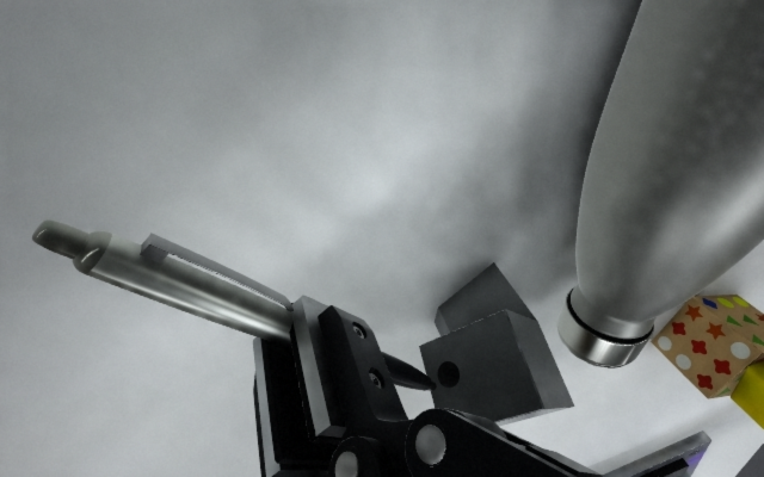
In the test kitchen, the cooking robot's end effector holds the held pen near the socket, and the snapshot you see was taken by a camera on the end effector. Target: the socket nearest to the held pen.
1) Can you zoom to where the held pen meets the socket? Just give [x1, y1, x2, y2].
[360, 330, 480, 450]
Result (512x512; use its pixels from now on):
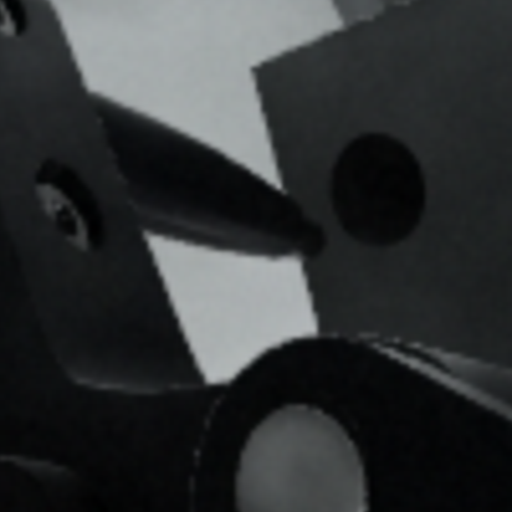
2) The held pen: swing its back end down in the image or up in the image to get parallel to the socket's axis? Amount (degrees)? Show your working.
Leading end at [312, 240]
20 mm back along its center line: [198, 194]
If it were straight, that would be at [188, 238]
The difference has a component of 44.0 px up in the image
At about 12.25 px/mm, that's 44.0 / 12.25 = 3.6 mm
Its back end leans asin(3.6 / 20) = 10° that way, so its leading end points down in the image
=> Down, 10°
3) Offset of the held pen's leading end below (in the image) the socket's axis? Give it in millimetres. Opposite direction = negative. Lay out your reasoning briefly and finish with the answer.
Leading end at [312, 240], socket at [376, 189]
Gap along the axis ≈ 3.5 mm
Pushed straight in, it lands at [331, 241]
Its miss has a component of 53.4 px down in the image
Scale that way ≈ 11.03 px/mm
Offset = 53.4 / 11.03 = 4.8 mm
=> +4.8
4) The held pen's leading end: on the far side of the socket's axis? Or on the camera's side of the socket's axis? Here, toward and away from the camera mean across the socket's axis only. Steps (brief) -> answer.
Leading end at [312, 240], socket at [376, 189]
Gap along the axis ≈ 3.5 mm
Pushed straight in, it lands at [331, 241]
Its miss has a component of 46.0 px away from the camera
Scale that way ≈ 8.99 px/mm
Offset = 46.0 / 8.99 = 5.1 mm
=> Far side
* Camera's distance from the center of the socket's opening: 16.8 cm
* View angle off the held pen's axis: 31°
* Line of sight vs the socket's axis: 30°
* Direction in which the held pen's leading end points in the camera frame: [0.59, 0.46, 0.66]
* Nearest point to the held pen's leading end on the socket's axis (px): [358, 188]
